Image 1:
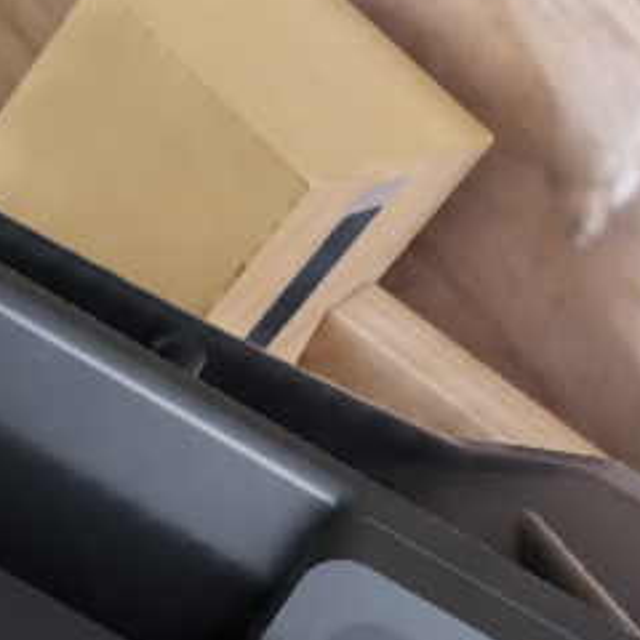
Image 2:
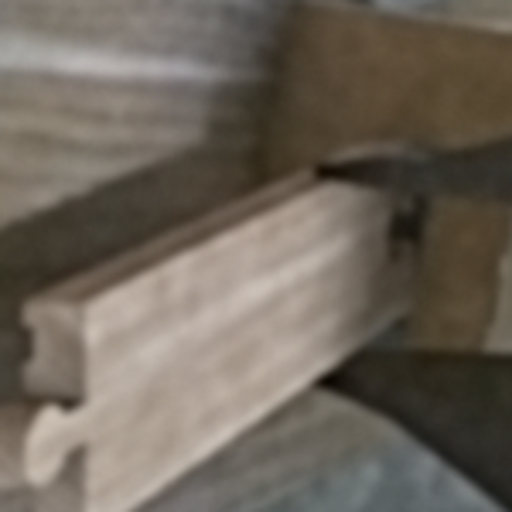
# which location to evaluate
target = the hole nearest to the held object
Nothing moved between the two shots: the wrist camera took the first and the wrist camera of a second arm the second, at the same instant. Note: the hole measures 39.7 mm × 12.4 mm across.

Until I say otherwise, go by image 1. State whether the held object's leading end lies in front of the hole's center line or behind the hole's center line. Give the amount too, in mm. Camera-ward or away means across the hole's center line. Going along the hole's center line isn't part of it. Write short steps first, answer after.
Image 1: leading end at (280, 406), hole at (270, 326)
Image 2: leading end at (390, 224), hole at (390, 248)
Let g be the gap along the axis, d the offset away from image 1's camera, and s the offset to the right in image 1
s ≈ -6.1 mm
In image 1 it looks 8.0 mm out along the axis: 0.98 g + 0.2 d = 8.0
In image 2 it looks -5.2 mm across the axis (down is positive): -0.81 d + 0.58 s = -5.2
Solving: g = 7.7 mm, d = 2.1 mm
Answer: Behind, 2.1 mm
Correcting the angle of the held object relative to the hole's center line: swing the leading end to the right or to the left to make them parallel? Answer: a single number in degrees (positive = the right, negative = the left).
7
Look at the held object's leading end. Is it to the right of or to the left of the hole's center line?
Left
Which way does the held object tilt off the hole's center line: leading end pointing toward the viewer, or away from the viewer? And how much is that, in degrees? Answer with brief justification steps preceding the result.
If it were straight, the held object would be seen about 80° from end-on
It's seen about 80° from end-on
Its tail end leans 80 - 80 = 0°
Answer: 0 degrees
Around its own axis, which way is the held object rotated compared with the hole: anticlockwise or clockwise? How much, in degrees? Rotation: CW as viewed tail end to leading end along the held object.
Anticlockwise, 10 degrees
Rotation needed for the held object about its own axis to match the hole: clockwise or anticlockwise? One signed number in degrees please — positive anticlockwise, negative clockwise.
-10
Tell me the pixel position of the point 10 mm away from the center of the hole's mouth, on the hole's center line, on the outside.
(326, 382)
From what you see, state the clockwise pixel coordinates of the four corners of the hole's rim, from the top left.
(344, 216), (384, 204), (203, 424), (156, 447)
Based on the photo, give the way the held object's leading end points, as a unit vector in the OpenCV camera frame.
[-0.79, -0.58, 0.21]
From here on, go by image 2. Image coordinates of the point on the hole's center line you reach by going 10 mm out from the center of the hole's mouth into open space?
(377, 252)
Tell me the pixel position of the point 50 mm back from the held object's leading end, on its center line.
(302, 275)
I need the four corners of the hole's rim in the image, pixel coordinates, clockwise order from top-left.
(381, 159), (434, 166), (399, 338), (346, 330)
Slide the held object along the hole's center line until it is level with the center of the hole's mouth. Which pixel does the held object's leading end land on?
(399, 221)
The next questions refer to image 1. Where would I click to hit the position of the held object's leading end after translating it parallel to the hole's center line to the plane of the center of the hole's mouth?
(237, 363)
